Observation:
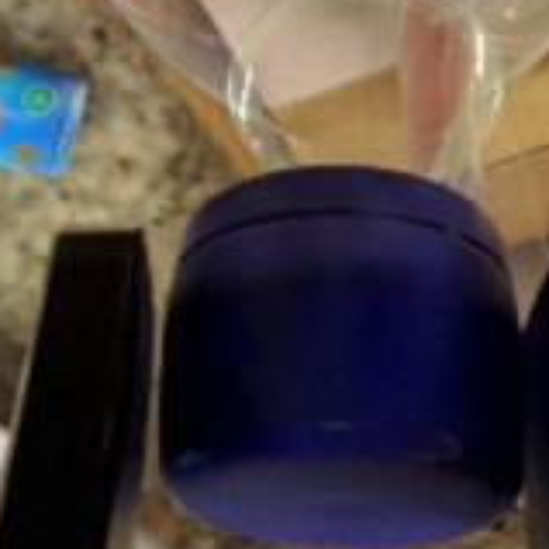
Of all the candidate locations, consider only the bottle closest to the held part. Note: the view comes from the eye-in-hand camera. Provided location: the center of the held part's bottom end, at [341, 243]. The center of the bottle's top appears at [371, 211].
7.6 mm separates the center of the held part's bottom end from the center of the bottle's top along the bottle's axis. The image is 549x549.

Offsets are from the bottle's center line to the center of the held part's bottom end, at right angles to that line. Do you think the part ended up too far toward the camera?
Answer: Yes
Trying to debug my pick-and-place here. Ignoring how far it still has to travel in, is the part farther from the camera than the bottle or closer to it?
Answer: Closer
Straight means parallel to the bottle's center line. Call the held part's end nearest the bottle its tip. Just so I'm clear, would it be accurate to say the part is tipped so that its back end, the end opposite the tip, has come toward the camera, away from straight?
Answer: No
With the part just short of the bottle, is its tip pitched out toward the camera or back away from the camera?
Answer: Out toward the camera
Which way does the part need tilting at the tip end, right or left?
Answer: Left
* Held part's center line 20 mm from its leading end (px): [340, 481]
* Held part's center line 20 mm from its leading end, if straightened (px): [346, 443]
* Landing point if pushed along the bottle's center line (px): [339, 185]
